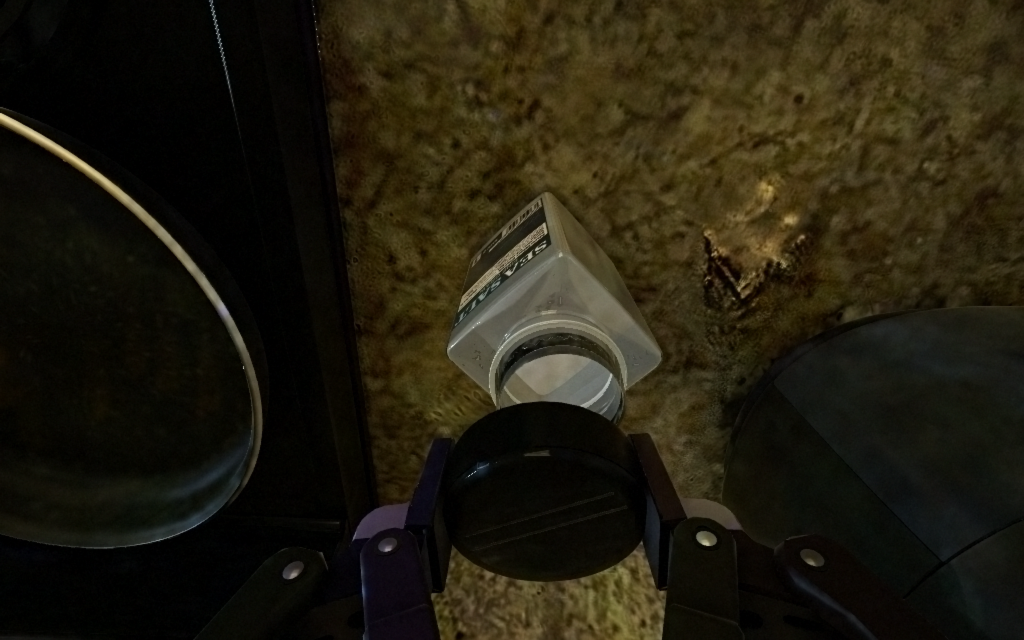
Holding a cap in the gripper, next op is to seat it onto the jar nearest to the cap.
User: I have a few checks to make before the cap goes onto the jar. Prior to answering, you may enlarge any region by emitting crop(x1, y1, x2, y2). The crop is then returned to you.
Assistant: crop(330, 250, 710, 630)
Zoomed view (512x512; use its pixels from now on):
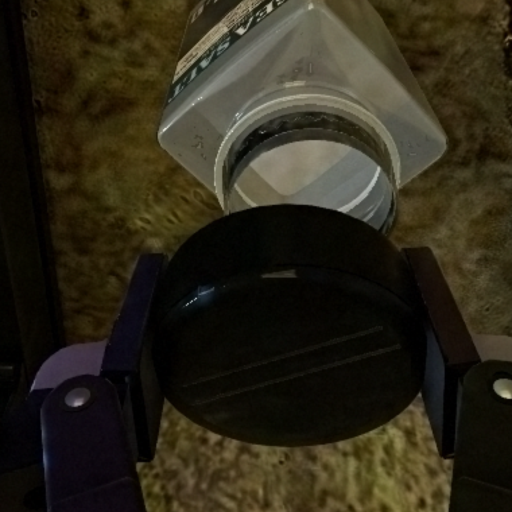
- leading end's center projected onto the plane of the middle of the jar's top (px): (280, 199)
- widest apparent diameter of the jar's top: 176 px
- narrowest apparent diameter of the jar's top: 141 px
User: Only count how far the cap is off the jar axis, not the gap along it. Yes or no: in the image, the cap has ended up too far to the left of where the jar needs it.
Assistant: Yes
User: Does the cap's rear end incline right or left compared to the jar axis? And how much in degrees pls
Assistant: 1° left
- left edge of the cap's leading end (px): (165, 302)
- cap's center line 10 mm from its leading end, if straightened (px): (288, 330)
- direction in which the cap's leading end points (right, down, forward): [0.02, -0.53, 0.85]
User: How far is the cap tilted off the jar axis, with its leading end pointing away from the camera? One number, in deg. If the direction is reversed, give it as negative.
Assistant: -5
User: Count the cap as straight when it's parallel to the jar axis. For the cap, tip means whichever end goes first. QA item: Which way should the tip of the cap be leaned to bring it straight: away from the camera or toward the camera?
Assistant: The tip should be leaned 5° away from the camera.
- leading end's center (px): (286, 294)
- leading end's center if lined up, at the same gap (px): (324, 308)
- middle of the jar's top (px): (311, 211)
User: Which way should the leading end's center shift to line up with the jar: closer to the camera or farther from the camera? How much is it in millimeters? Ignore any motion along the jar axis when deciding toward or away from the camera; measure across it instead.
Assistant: 5.0 mm farther
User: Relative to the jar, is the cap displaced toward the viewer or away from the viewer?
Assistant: Toward the viewer
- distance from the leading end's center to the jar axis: 9.5 mm
